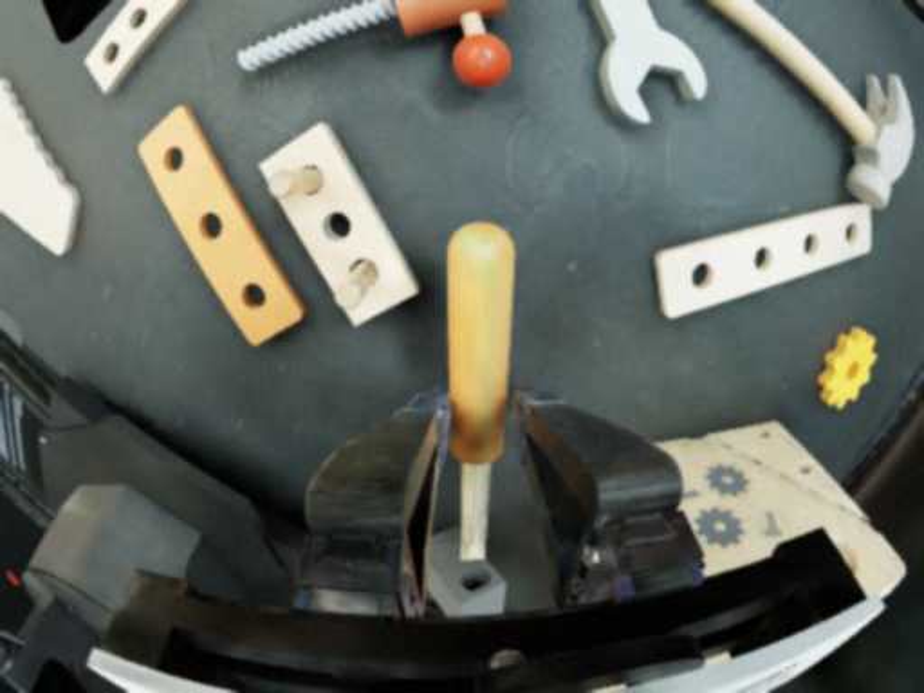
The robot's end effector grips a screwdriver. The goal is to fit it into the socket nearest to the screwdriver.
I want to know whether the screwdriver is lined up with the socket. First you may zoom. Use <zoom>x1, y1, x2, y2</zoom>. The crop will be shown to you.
<zoom>380, 480, 570, 670</zoom>
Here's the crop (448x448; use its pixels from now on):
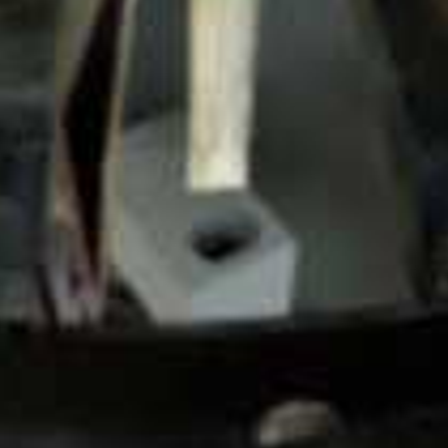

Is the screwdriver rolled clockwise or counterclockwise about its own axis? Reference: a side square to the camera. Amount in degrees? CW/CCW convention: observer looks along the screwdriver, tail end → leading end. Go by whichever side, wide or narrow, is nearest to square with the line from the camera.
7 deg counterclockwise

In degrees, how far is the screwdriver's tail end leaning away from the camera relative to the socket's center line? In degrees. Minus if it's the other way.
-5

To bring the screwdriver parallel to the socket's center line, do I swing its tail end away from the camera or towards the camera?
away

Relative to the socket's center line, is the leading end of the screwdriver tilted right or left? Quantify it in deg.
1 deg left

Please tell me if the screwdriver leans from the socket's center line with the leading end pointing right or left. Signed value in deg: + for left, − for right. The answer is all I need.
1

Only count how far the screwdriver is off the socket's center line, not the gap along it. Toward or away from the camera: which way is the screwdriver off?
Away from the camera
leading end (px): (217, 183)
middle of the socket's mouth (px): (224, 235)
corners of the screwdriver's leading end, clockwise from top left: (187, 178), (245, 175), (247, 188), (188, 191)
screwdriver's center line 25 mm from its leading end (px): (220, 115)
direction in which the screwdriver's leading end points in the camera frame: [0.00, 0.88, 0.48]
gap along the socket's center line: 10.8 mm
